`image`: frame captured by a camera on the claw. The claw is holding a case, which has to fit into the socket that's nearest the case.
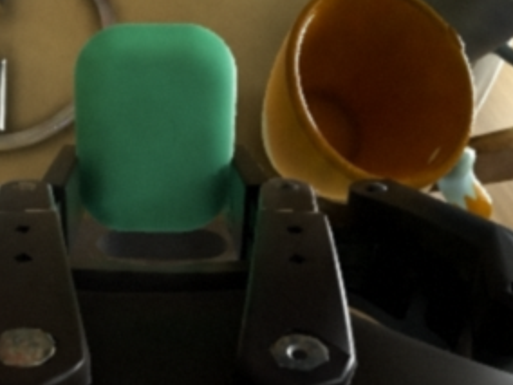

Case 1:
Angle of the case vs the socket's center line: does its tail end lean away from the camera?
no

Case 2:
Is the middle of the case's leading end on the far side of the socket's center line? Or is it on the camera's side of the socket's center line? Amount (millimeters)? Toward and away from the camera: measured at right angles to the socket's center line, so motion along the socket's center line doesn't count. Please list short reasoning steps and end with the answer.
Leading end at (153, 227), socket at (162, 243)
Gap along the axis ≈ 18.8 mm
Pushed straight in, it lands at (151, 279)
Its miss has a component of 35.7 px towards the camera
Scale that way ≈ 1.39 px/mm
Offset = 35.7 / 1.39 = 25.7 mm
Answer: camera's side, 25.7 mm
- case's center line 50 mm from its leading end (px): (155, 61)
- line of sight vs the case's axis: 62 degrees
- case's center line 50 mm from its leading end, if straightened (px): (156, 61)
